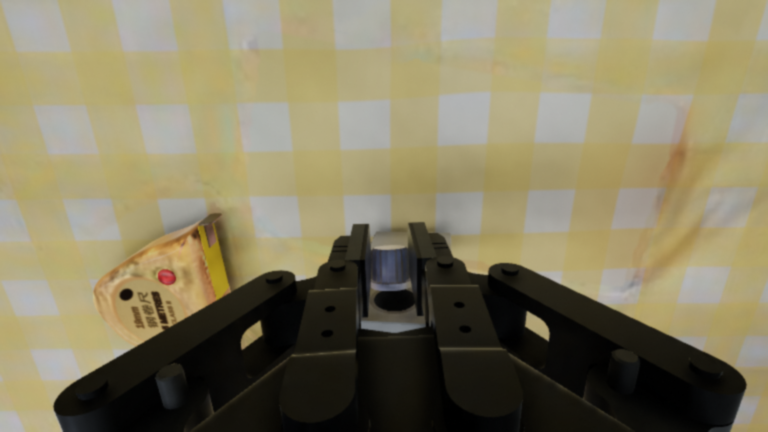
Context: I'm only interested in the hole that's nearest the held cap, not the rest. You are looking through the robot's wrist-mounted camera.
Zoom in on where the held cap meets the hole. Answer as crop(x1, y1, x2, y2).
crop(310, 200, 430, 320)
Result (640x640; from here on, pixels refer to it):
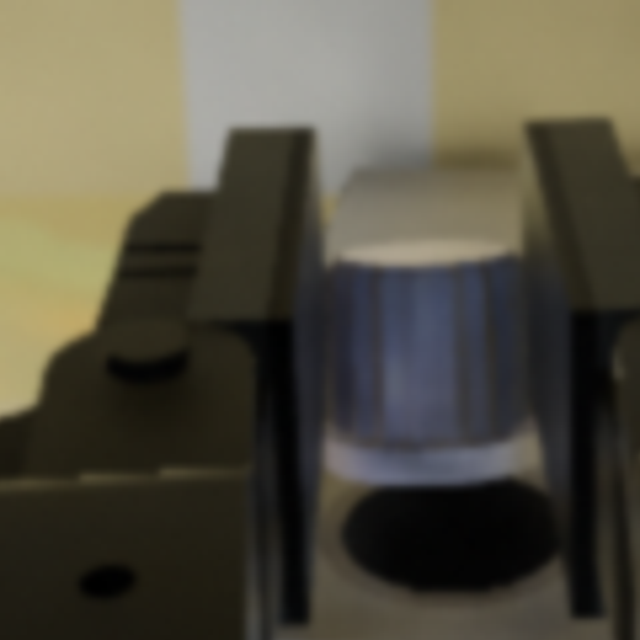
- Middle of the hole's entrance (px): (454, 528)
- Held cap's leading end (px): (432, 458)
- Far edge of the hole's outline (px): (451, 470)
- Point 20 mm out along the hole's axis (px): (445, 301)
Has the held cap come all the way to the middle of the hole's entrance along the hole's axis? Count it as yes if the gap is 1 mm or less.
No
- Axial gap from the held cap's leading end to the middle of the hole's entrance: 6.5 mm
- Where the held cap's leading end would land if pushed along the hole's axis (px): (435, 530)
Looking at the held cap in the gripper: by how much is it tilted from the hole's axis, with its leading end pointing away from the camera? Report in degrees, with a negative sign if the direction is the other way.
-17
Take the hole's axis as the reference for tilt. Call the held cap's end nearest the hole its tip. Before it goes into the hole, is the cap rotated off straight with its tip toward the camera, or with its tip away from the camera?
It's rotated with its tip toward the camera.
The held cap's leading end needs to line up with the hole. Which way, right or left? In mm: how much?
Right, 1.5 mm
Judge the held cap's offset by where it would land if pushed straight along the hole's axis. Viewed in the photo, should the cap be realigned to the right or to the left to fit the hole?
Right
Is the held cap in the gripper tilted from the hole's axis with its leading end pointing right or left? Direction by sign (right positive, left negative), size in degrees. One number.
0
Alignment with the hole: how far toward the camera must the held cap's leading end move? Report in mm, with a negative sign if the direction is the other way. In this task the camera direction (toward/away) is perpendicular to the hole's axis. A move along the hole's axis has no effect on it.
-0.1
